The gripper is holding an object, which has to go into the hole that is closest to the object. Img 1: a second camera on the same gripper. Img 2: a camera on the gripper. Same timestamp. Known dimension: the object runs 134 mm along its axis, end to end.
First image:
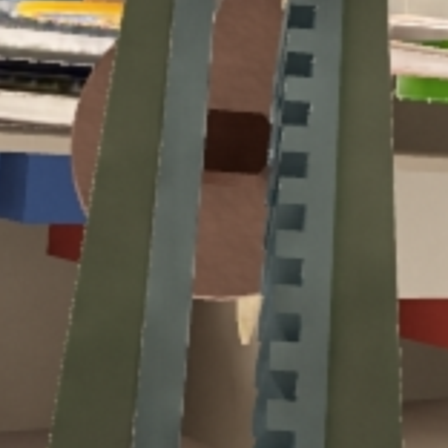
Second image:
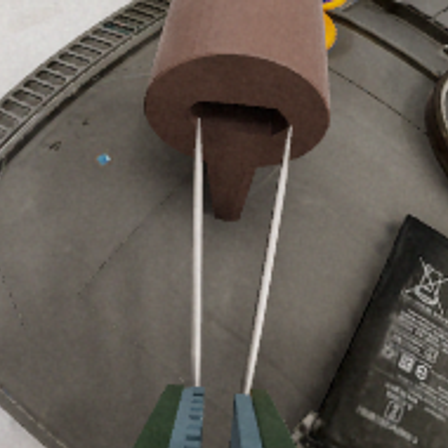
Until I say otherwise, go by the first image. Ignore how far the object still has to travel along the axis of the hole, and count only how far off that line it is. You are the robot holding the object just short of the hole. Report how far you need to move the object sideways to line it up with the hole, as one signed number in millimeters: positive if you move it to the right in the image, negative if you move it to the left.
+2 mm
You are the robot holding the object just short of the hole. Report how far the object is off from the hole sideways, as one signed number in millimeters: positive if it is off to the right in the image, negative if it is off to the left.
-2 mm
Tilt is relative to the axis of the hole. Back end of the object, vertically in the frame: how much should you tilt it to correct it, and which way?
15.5°, down
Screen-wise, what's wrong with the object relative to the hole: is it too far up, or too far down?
It's too far down on the screen.
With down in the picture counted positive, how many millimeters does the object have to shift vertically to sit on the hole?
-3 mm
